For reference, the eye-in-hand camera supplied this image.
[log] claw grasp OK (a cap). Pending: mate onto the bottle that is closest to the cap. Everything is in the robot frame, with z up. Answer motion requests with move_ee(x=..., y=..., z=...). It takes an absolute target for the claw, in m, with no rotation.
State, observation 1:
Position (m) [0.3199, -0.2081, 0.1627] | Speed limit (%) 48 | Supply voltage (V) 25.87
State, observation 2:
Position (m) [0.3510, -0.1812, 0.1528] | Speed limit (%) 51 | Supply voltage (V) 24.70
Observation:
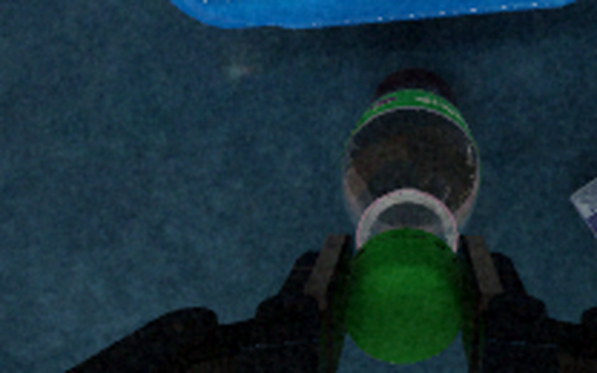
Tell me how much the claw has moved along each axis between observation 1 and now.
[0.0311, 0.0269, -0.0099]
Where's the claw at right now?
[0.3510, -0.1812, 0.1528]
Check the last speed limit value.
51%
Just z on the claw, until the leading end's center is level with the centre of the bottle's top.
move_ee(x=0.3510, y=-0.1812, z=0.1405)
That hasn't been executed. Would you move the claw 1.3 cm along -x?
move_ee(x=0.3380, y=-0.1812, z=0.1528)
